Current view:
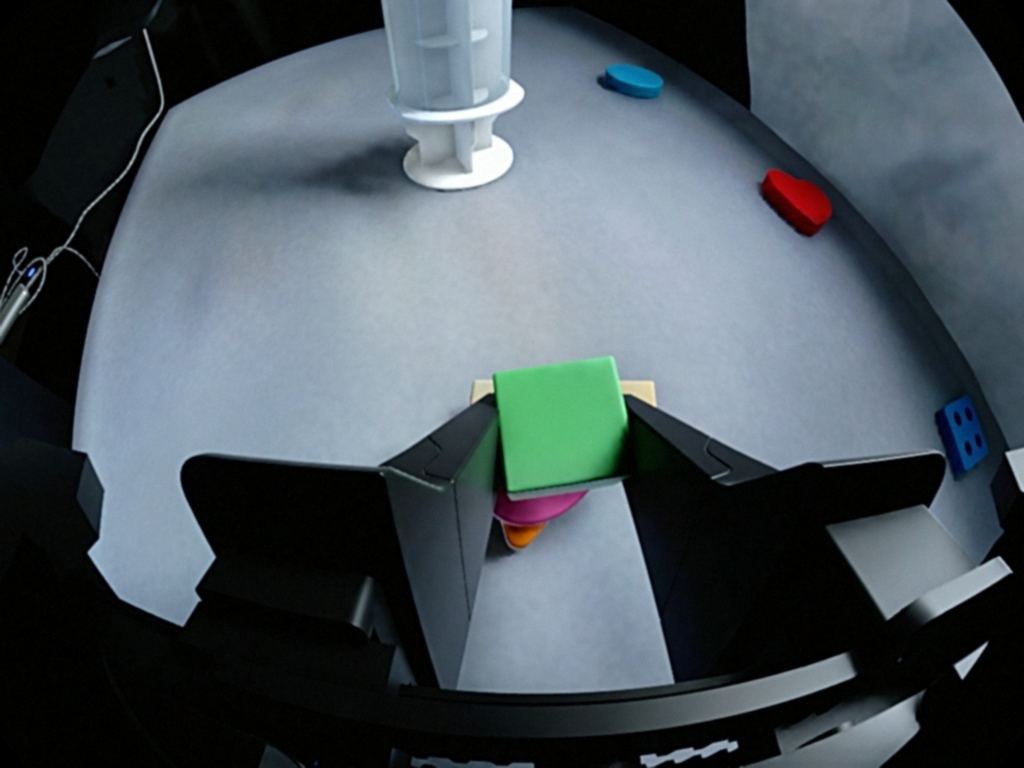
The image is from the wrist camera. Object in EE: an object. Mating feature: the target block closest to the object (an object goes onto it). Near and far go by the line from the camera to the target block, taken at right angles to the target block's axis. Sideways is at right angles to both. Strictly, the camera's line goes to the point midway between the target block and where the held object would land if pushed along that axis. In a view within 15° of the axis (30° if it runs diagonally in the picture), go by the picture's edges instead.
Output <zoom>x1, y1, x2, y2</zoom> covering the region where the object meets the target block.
<zoom>300, 260, 710, 670</zoom>
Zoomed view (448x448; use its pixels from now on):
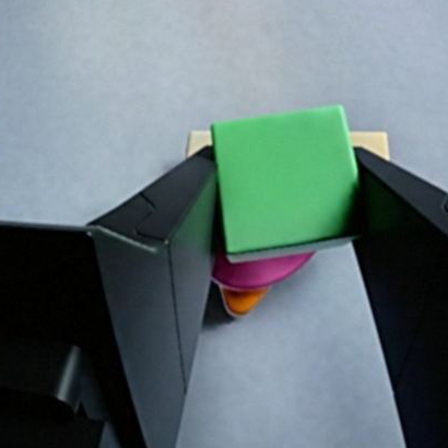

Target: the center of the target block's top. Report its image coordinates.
(289, 167)

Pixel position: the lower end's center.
(279, 201)

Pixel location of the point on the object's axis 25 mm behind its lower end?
(287, 177)

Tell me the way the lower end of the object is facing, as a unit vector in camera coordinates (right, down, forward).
[0.04, 0.33, 0.94]

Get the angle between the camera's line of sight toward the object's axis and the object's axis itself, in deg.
11.8°

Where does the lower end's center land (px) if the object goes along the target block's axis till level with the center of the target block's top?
(278, 206)

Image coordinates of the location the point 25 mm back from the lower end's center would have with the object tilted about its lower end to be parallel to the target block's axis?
(293, 163)

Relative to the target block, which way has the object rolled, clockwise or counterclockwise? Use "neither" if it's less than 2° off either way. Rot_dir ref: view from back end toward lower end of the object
counterclockwise

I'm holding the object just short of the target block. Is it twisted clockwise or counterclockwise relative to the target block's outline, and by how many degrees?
Counterclockwise, 6.8 degrees.

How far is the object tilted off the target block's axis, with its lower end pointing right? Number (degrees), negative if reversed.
0.4

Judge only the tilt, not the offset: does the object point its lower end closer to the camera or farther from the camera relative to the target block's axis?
farther

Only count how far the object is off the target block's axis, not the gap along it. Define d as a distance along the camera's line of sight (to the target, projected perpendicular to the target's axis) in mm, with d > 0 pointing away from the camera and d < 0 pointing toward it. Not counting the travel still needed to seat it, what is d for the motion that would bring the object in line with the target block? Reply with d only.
11.7

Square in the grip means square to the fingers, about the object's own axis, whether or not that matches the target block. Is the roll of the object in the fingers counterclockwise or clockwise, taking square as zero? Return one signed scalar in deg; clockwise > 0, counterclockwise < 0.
-8.3

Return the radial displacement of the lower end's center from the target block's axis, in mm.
11.7 mm
